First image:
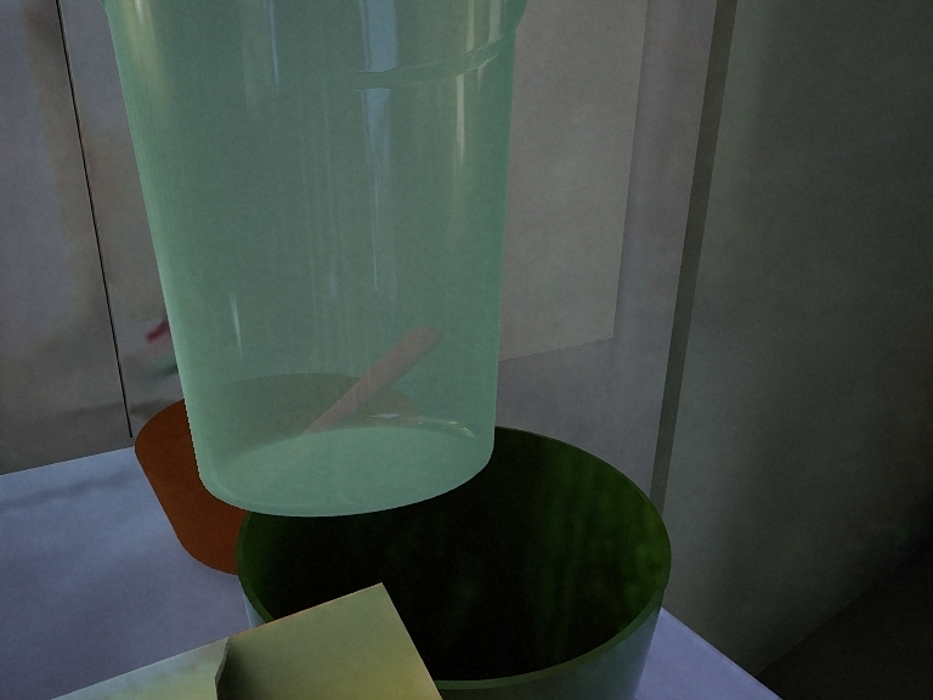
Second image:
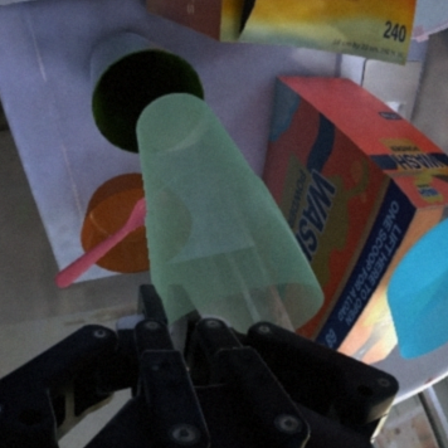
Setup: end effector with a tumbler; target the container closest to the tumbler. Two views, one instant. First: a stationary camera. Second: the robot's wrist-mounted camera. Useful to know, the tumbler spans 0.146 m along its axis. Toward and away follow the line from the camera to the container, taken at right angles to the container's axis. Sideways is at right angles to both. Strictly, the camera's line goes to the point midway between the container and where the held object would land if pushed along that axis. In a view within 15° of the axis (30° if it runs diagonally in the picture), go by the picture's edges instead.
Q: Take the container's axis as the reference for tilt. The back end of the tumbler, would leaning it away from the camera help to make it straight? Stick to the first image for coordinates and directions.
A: No
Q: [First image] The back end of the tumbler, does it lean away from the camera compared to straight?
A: Yes
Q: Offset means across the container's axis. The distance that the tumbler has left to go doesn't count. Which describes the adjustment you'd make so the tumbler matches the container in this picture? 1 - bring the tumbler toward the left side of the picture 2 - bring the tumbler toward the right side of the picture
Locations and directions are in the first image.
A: 2
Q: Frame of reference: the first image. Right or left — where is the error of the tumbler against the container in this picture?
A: Left
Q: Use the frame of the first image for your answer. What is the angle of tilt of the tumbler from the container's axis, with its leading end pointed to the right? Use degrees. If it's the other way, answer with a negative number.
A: 2.2
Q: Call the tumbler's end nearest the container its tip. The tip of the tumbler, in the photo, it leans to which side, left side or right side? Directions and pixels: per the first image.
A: right
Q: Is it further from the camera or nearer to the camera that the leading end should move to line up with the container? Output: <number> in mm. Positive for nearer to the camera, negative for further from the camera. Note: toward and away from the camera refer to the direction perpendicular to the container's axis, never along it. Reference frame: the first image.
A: 6
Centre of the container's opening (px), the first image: (455, 513)
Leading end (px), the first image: (353, 462)
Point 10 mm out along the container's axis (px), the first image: (456, 466)
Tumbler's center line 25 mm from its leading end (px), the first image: (344, 331)
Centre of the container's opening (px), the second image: (149, 104)
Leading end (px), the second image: (174, 124)
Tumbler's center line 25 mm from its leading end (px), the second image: (183, 148)
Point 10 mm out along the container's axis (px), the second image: (153, 110)
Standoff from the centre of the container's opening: 8 mm
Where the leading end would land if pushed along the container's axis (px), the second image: (171, 119)
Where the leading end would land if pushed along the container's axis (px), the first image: (354, 499)
